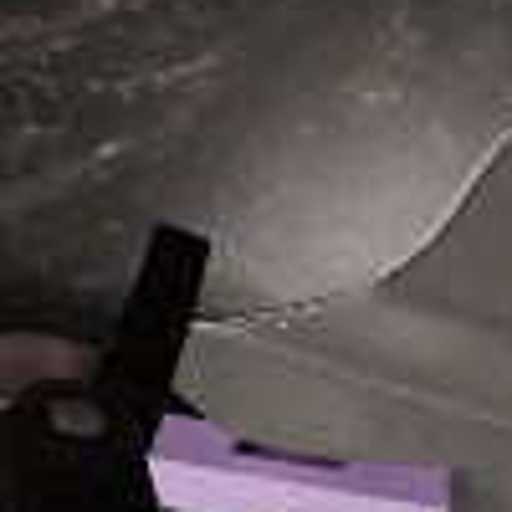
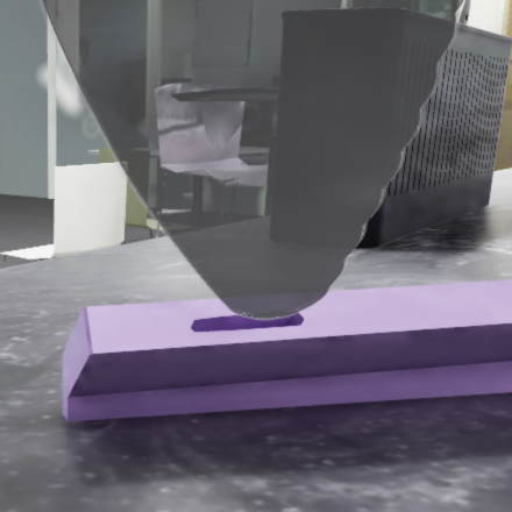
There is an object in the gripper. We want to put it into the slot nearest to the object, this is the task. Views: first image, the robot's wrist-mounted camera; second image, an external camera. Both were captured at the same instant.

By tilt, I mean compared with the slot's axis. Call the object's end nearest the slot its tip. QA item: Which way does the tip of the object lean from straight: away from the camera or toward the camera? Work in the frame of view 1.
The tip leans 19° away from the camera.

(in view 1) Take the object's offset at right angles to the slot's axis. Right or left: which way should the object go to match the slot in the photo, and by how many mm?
Right, 4.5 mm

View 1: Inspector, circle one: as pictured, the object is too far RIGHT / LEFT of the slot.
Left

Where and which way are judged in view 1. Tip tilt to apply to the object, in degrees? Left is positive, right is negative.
-12°

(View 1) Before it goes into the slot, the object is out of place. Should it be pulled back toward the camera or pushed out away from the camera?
Pulled back

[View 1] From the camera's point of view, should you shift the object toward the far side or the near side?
The near side

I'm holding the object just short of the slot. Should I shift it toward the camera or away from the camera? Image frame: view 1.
I should shift it toward the camera.
